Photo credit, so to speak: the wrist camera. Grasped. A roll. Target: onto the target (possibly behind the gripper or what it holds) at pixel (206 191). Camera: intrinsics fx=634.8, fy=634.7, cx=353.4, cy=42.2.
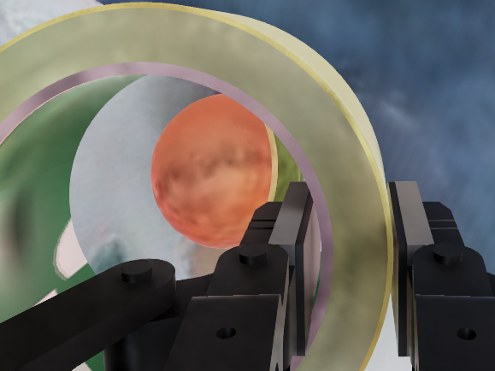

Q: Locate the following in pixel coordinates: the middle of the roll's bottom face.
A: (200, 196)

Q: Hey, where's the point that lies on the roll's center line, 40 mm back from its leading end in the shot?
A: (153, 242)

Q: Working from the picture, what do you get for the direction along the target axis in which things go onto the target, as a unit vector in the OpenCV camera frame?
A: [0.08, -0.07, 0.99]

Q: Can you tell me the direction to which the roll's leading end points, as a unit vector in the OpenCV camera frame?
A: [0.02, -0.01, 1.00]

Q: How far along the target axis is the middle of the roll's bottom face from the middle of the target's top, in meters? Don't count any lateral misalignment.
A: 0.004 m

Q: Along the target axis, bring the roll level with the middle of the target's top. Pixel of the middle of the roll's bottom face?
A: (205, 191)

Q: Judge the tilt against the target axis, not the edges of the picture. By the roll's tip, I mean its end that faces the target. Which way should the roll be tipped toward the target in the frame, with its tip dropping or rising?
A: rising

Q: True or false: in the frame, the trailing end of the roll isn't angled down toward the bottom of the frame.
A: True

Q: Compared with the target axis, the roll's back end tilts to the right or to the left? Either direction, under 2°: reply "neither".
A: right

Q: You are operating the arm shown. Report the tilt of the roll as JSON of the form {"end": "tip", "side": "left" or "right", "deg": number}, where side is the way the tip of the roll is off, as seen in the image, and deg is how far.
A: {"end": "tip", "side": "left", "deg": 3}

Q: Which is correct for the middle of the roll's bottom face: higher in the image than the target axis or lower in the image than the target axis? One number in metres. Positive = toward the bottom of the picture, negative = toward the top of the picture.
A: 0.000

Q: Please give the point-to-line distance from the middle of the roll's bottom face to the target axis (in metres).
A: 0.000 m
